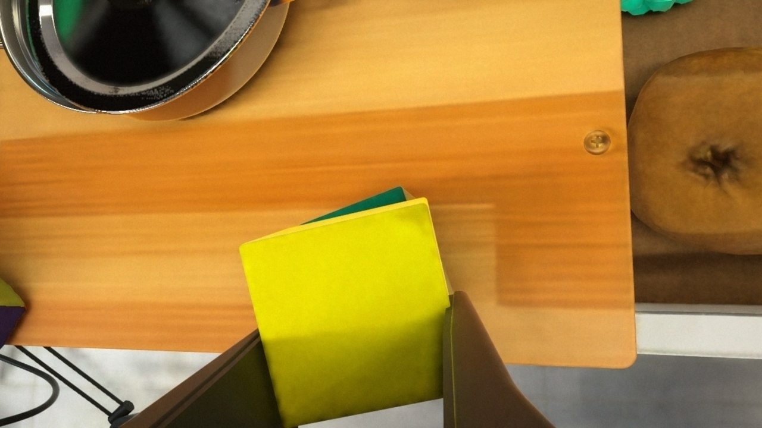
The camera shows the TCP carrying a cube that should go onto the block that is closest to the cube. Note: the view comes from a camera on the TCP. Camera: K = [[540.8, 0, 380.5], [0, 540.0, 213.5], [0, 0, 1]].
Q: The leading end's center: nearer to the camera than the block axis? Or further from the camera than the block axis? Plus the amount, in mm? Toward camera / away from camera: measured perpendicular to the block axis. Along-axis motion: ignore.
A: nearer, 8.6 mm

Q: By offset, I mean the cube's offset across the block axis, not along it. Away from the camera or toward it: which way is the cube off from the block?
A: toward

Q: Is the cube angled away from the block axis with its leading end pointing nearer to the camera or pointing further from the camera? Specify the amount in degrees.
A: further, 11°

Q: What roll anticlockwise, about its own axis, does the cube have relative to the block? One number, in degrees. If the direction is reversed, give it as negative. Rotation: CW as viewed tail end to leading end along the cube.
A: -7

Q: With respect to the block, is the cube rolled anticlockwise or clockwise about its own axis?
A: clockwise

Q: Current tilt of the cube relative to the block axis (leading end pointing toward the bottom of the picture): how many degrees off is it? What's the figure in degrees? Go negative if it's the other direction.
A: -10

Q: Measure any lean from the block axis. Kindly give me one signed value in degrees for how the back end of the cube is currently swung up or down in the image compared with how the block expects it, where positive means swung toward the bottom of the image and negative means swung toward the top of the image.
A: +10°

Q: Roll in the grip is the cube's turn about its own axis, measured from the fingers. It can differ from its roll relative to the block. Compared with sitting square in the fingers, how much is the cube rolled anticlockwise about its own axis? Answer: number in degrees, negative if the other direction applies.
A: +1

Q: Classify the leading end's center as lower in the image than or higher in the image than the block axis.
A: lower

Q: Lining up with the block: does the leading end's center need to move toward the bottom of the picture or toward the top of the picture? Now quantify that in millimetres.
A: up, 5.2 mm
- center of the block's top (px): [364, 259]
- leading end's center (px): [371, 283]
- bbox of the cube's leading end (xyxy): [285, 196, 458, 366]
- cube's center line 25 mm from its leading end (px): [356, 313]
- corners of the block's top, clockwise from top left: [296, 223], [401, 184], [439, 298], [328, 334]
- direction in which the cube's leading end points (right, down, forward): [0.08, -0.06, 0.99]
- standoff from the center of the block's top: 21.7 mm
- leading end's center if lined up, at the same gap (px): [334, 254]
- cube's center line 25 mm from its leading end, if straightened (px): [328, 282]
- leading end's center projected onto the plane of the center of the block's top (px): [396, 283]
